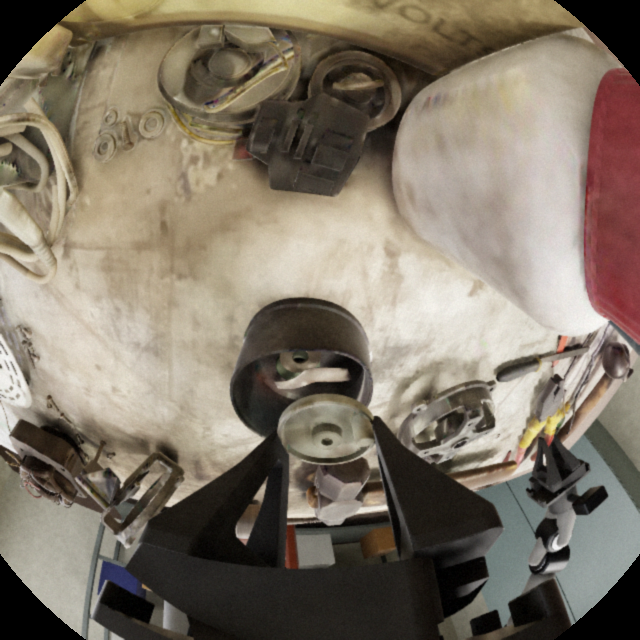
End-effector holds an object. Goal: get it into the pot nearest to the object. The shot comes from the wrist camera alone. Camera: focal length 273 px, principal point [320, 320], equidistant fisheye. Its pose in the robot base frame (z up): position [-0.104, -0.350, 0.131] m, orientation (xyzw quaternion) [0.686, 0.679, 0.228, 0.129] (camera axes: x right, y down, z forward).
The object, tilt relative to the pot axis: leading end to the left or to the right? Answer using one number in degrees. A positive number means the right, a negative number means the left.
9.7
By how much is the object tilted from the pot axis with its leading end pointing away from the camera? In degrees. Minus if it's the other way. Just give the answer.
4.9
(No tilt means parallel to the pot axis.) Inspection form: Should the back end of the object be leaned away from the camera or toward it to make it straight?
The back end should be leaned 4.9° away from the camera.
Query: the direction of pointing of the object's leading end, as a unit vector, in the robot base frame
[0.07, 0.18, -0.98]
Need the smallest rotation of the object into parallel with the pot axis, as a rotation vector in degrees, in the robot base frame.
[-10, 4, 0]
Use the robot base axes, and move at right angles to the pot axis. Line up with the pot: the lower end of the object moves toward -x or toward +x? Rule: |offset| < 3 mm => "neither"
neither
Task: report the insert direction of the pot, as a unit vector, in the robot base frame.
[0.00, 0.00, -1.00]
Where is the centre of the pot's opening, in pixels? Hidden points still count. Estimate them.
[301, 406]
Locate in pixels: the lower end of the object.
[326, 428]
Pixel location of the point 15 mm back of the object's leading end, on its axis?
[326, 455]
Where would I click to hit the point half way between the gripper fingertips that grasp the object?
[328, 433]
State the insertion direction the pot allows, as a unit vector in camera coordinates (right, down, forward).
[-0.14, -0.49, 0.86]
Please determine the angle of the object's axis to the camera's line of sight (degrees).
48.2°
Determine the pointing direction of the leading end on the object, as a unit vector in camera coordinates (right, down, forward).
[0.04, -0.43, 0.90]
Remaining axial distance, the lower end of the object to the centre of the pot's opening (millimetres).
16.1 mm
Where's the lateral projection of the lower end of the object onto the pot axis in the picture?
[305, 431]
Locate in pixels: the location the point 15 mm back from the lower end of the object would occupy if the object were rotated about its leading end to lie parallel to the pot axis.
[332, 456]
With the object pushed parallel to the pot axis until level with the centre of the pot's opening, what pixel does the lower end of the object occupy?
[321, 403]
